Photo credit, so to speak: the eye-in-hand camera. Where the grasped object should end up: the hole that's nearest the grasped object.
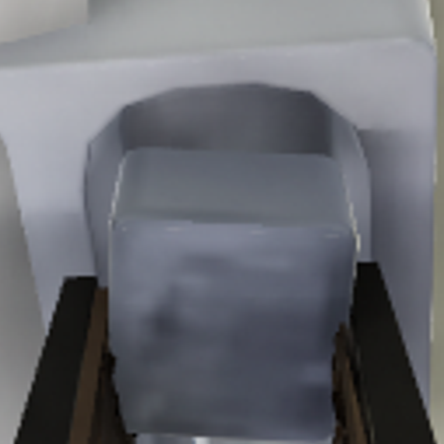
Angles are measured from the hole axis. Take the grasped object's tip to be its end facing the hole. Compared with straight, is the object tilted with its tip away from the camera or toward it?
It's tilted with its tip away from the camera.
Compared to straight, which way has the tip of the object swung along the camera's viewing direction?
Away from the camera
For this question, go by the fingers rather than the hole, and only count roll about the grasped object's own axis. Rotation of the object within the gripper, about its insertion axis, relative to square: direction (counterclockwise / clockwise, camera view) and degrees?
clockwise, 7°
